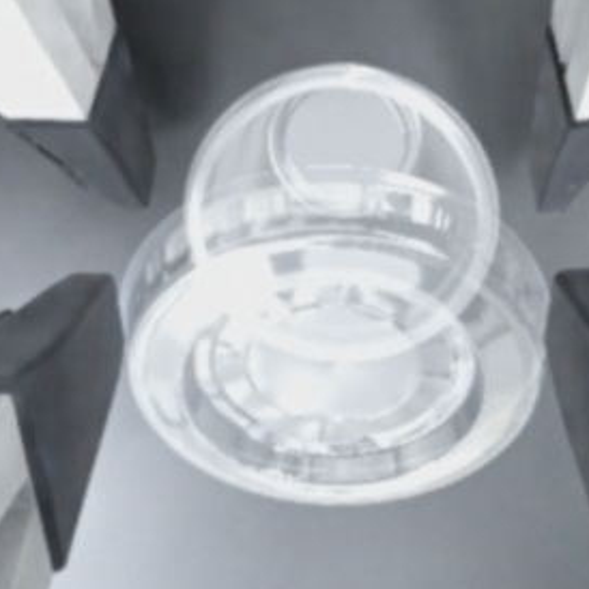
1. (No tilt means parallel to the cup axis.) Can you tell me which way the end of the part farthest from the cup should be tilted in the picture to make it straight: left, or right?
Left

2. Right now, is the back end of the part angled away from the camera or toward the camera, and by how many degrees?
Away from the camera, 20.7 degrees

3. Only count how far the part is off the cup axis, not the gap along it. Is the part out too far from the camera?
No

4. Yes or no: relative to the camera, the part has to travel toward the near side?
No

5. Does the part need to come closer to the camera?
No.
